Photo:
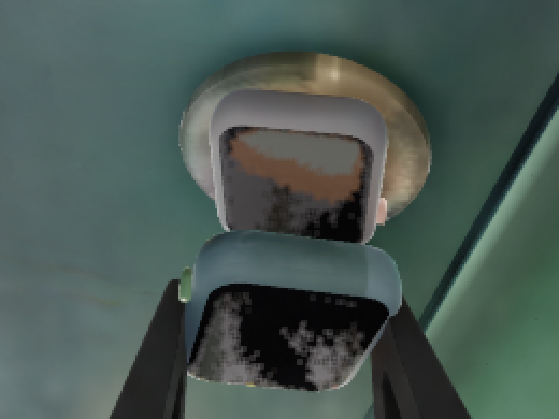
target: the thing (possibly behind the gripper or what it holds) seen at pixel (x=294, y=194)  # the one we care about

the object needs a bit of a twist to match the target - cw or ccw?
ccw
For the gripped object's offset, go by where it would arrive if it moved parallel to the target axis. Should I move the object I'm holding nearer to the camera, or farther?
I should move it nearer.
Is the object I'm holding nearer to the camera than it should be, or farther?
It's farther than it should be.
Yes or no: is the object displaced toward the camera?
No
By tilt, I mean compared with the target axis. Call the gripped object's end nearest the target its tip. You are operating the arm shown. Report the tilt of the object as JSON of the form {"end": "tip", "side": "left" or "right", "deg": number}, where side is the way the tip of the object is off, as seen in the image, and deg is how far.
{"end": "tip", "side": "left", "deg": 8}
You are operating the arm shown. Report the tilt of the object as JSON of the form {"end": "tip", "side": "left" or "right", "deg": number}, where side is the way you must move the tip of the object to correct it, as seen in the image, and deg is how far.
{"end": "tip", "side": "right", "deg": 8}
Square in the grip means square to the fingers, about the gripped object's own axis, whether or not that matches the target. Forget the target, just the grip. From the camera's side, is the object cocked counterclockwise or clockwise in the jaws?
clockwise
